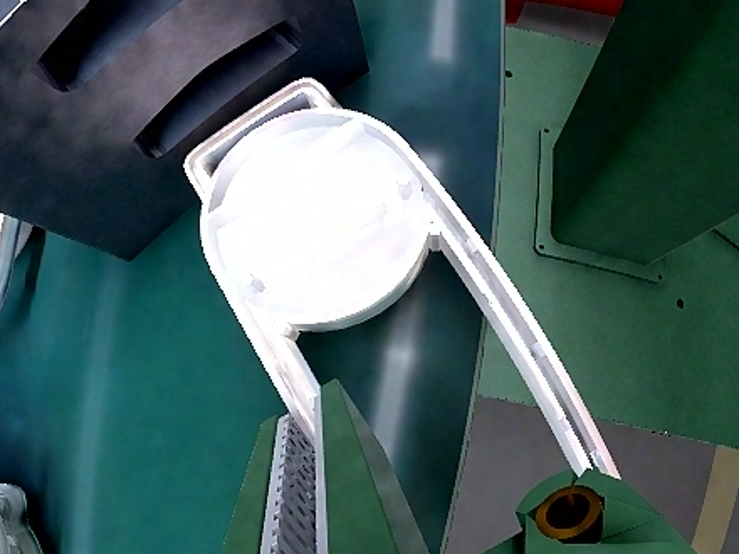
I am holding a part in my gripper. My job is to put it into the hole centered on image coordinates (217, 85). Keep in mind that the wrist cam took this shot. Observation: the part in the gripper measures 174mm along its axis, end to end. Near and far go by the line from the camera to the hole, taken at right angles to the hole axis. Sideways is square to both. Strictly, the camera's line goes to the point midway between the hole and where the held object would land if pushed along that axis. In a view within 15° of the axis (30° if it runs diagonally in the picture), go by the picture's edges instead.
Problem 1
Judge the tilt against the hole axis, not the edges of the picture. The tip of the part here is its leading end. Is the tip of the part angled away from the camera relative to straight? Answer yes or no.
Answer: yes

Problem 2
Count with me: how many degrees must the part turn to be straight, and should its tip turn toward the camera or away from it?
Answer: 4 degrees, toward the camera.

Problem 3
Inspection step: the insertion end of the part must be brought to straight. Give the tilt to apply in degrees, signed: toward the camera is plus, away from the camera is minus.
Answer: 4°

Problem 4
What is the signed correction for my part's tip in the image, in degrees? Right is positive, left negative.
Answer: -5°

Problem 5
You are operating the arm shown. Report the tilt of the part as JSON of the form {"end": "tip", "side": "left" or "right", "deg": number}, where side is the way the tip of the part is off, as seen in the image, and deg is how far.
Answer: {"end": "tip", "side": "right", "deg": 5}

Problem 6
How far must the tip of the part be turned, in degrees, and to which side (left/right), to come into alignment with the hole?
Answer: 5 degrees, left

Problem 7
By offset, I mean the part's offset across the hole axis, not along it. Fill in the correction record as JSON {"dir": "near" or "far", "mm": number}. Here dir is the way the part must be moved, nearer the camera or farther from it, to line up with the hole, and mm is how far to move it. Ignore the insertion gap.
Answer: {"dir": "near", "mm": 15.5}

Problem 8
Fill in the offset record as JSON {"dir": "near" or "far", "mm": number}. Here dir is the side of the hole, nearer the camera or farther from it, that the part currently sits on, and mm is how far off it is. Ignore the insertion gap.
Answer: {"dir": "far", "mm": 15.5}
